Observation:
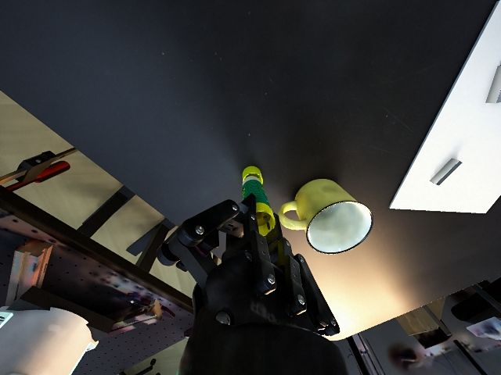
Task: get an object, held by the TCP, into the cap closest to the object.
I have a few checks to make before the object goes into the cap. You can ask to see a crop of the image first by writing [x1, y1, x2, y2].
[210, 140, 310, 240]
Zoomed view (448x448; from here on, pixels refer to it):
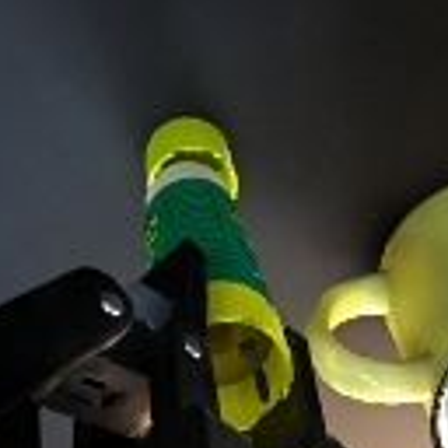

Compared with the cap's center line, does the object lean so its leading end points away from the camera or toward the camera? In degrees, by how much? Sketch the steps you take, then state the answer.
Leading end at (185, 195)
50 mm back along its center line: (199, 258)
If it were straight, that would be at (198, 274)
The difference has a component of 15.1 px toward the camera
At about 3.02 px/mm, that's 15.1 / 3.02 = 5.0 mm
Its back end leans asin(5.0 / 50) = 6° that way, so its leading end points away from the camera
=> away, 6°

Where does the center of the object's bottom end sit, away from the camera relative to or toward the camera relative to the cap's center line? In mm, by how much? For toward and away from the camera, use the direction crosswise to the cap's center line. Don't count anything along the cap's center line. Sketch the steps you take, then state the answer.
Leading end at (185, 195), cap at (192, 188)
Gap along the axis ≈ 4.5 mm
Pushed straight in, it lands at (184, 189)
Its miss has a component of 0.4 px away from the camera
Scale that way ≈ 2.63 px/mm
Offset = 0.4 / 2.63 = 0.2 mm
=> away, 0.2 mm

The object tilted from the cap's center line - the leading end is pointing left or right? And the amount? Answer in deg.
left, 1°
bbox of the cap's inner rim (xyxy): [152, 150, 232, 223]
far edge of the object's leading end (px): (191, 229)
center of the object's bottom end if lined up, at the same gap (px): (193, 194)
